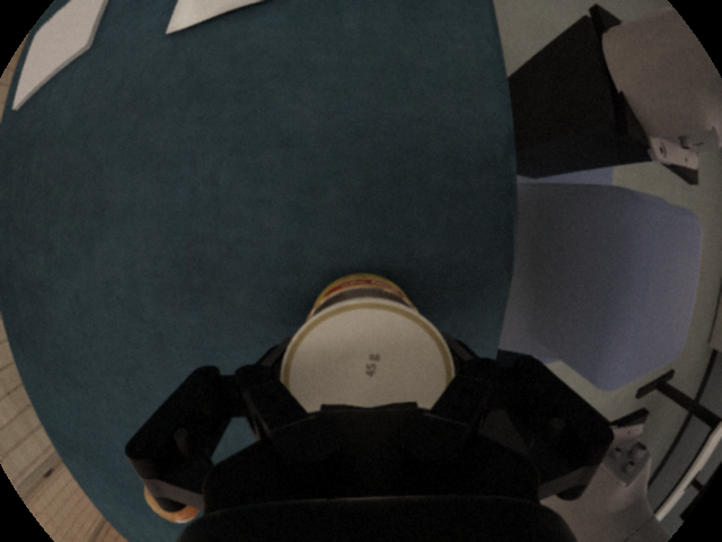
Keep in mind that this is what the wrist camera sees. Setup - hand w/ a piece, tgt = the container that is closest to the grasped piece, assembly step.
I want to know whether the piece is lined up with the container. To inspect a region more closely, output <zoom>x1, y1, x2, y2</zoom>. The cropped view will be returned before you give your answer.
<zoom>220, 220, 490, 490</zoom>
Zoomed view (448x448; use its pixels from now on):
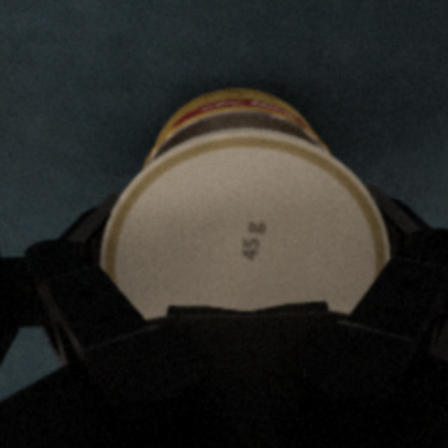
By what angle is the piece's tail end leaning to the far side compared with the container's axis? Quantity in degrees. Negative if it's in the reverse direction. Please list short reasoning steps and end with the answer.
Leading end at (245, 265)
10 mm back along its center line: (246, 280)
If it were straight, that would be at (247, 286)
The difference has a component of 6.2 px to the near side
At about 3.19 px/mm, that's 6.2 / 3.19 = 1.9 mm
Its tail end leans asin(1.9 / 10) = 11° that way, so its leading end points to the far side
Answer: -11
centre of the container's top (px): (240, 211)
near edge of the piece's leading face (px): (233, 128)
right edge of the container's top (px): (345, 199)
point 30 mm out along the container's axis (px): (244, 257)
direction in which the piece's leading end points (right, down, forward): [0.00, 0.02, 1.00]
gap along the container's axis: 34.2 mm
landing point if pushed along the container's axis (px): (240, 212)
